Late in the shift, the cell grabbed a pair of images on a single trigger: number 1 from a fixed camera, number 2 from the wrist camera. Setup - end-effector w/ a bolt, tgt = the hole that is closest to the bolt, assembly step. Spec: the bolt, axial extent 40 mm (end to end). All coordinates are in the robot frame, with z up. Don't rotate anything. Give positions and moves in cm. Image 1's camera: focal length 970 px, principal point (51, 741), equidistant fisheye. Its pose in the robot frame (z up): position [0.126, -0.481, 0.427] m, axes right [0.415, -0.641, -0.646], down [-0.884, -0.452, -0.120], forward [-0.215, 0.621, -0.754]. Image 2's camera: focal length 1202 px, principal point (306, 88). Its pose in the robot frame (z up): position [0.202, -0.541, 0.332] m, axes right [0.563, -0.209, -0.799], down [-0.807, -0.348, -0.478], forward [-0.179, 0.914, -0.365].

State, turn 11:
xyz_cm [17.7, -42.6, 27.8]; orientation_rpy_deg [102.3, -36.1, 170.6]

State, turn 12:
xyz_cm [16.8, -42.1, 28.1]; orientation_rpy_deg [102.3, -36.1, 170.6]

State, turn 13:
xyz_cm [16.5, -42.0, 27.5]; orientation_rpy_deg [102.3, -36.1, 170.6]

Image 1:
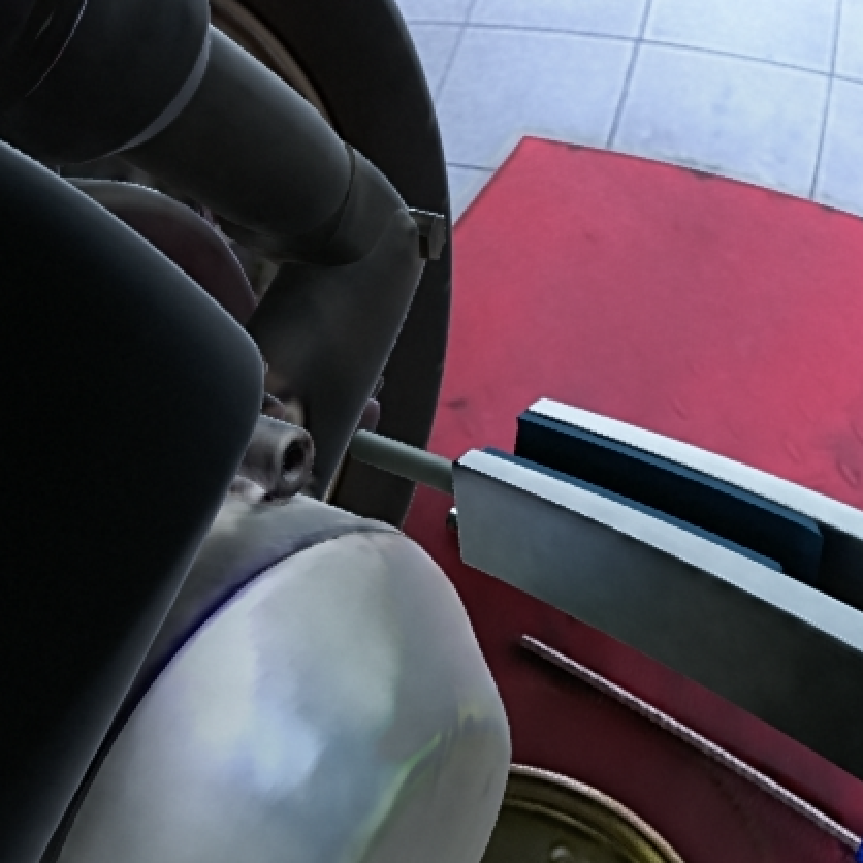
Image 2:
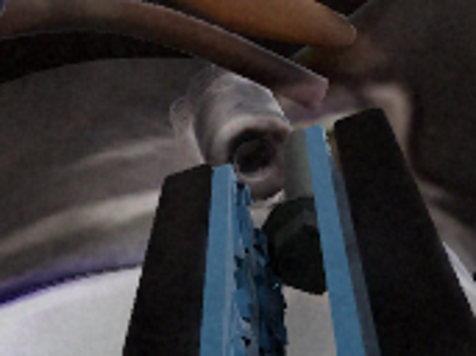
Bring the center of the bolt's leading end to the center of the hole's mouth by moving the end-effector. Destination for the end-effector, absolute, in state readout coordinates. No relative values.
[15.7, -40.9, 27.6]
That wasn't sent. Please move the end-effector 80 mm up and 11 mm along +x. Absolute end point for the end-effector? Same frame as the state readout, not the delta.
[17.6, -42.0, 35.5]
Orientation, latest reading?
[102.3, -36.1, 170.6]
